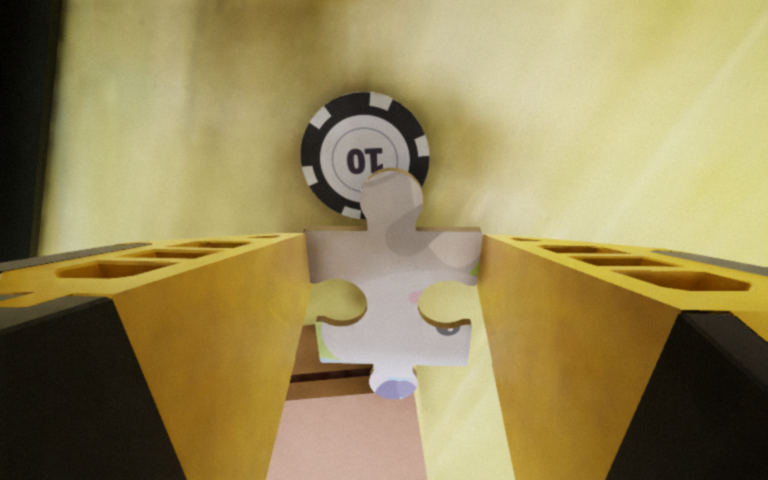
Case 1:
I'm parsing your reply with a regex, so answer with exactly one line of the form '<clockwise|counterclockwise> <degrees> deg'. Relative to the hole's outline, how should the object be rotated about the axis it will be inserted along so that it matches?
counterclockwise 2.3 deg
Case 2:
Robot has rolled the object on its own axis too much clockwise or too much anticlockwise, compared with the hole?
clockwise
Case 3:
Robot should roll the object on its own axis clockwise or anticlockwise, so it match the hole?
anticlockwise
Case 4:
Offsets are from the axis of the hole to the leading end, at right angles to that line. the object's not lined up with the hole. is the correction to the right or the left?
to the left
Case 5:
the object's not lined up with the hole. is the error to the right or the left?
to the right
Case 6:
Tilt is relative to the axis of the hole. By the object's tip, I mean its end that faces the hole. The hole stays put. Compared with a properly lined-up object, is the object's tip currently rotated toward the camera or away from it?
The tip is rotated 1.9° away from the camera.
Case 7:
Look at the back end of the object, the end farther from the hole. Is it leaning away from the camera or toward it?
Toward it
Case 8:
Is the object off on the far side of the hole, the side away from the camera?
No
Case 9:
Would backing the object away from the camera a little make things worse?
No
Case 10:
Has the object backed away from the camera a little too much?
No
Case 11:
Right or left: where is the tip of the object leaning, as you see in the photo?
left
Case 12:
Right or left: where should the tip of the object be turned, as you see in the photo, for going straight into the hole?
right
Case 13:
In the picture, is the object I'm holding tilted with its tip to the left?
Yes
